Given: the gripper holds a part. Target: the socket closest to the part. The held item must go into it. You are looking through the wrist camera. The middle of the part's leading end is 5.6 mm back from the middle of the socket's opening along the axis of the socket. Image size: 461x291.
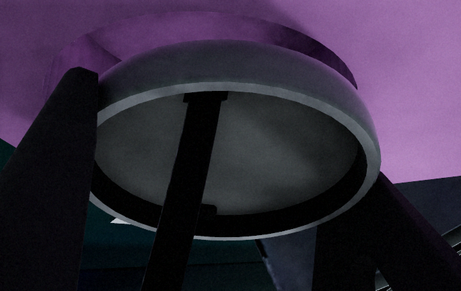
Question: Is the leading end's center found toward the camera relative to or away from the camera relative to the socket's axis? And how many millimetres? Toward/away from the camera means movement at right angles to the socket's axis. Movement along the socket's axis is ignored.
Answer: toward, 3.3 mm

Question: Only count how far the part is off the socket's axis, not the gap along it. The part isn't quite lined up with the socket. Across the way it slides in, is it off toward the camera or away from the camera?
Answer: toward

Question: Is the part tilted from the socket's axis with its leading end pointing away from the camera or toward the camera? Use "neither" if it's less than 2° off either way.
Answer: away

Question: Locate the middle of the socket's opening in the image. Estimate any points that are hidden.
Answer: [205, 115]

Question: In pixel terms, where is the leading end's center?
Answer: [226, 134]

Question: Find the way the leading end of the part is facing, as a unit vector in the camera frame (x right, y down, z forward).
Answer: [-0.02, -0.83, 0.56]

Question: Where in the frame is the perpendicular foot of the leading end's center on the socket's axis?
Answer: [205, 143]

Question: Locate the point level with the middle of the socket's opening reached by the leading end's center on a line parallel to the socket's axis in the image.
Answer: [226, 106]
